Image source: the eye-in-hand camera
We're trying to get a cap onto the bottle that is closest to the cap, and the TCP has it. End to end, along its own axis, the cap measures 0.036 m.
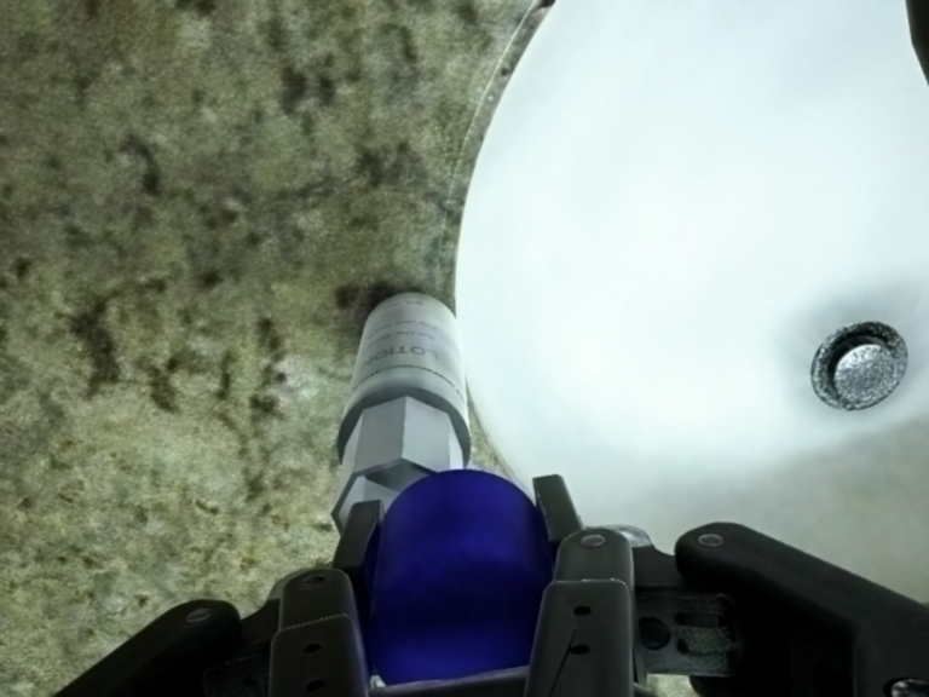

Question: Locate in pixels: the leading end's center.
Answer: [462, 542]
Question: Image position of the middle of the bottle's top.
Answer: [399, 518]
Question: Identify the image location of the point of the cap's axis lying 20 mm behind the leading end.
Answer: [464, 601]
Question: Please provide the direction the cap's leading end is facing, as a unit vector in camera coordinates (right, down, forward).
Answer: [-0.02, -0.34, 0.94]
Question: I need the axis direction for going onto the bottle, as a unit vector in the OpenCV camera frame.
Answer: [-0.04, -0.36, 0.93]
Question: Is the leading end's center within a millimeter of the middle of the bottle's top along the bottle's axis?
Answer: No
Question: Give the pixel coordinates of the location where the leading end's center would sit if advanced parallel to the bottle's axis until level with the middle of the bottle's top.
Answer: [460, 522]
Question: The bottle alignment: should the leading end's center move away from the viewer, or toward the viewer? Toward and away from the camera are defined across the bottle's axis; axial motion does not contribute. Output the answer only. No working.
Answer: Toward
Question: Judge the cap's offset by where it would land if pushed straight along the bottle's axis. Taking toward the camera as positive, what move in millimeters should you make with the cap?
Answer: 1 mm
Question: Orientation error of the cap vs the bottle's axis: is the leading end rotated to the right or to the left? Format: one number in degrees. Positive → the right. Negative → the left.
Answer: 1
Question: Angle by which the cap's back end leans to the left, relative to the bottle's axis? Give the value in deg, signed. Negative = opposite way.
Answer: 1
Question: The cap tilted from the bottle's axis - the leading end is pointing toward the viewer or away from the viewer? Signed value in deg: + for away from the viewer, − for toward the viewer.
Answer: 1
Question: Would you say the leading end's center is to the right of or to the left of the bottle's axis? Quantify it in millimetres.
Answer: 14 mm right
